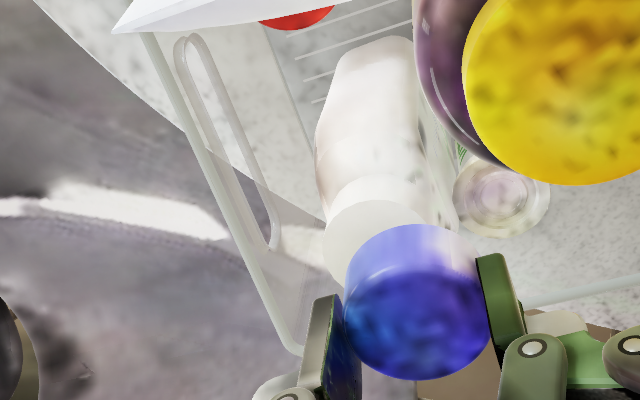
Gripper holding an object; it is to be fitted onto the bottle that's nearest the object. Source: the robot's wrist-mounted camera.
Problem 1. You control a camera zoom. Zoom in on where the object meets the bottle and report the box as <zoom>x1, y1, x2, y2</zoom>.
<zoom>130, 20, 510, 400</zoom>
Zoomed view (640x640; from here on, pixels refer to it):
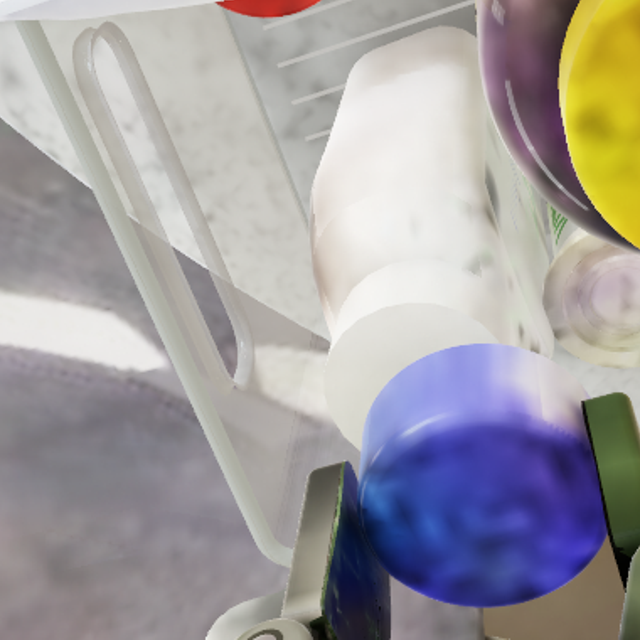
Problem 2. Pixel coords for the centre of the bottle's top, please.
[419, 390]
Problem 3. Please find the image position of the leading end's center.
[480, 444]
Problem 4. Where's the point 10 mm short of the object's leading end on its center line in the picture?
[484, 486]
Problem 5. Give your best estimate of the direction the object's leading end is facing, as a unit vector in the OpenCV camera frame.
[0.06, -0.55, 0.83]
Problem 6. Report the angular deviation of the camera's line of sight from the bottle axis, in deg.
32
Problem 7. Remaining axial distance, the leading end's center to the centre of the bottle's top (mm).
29 mm
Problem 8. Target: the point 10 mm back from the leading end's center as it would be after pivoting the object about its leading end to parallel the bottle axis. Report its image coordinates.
[481, 481]
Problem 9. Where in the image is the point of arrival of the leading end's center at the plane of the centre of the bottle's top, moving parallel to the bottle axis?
[479, 351]
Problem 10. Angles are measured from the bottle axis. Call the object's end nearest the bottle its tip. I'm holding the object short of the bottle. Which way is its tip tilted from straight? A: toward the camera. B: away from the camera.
A
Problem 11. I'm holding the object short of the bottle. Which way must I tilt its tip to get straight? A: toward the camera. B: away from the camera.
B
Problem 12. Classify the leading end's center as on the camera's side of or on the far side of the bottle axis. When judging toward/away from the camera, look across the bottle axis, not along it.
Camera's side
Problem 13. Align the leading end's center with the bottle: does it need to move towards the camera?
No
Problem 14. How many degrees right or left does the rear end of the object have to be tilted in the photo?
2° left.
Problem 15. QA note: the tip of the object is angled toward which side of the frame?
Left
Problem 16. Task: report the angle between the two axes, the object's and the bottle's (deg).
6
